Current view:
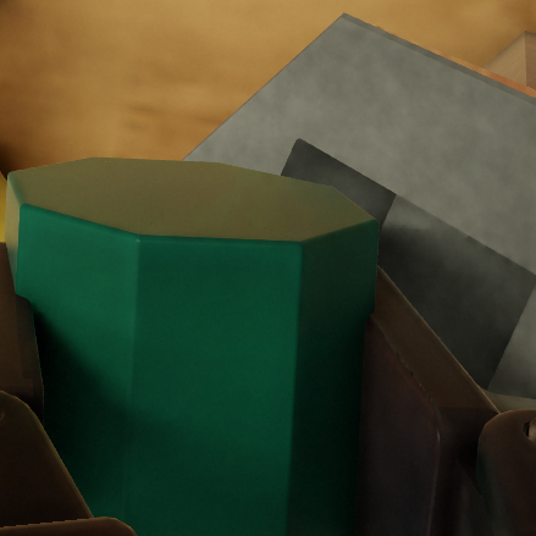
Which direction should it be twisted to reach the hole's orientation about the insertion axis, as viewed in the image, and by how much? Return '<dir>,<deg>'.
clockwise,14

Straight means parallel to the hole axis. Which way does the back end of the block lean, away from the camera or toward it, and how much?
Toward the camera, 12 degrees.

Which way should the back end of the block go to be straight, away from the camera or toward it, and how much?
Away from the camera, 12 degrees.

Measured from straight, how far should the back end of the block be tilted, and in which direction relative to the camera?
12°, away from the camera

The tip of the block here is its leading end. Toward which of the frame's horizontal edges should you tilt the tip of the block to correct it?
Toward the bottom edge

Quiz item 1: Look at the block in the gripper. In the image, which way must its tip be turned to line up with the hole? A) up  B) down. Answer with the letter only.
B
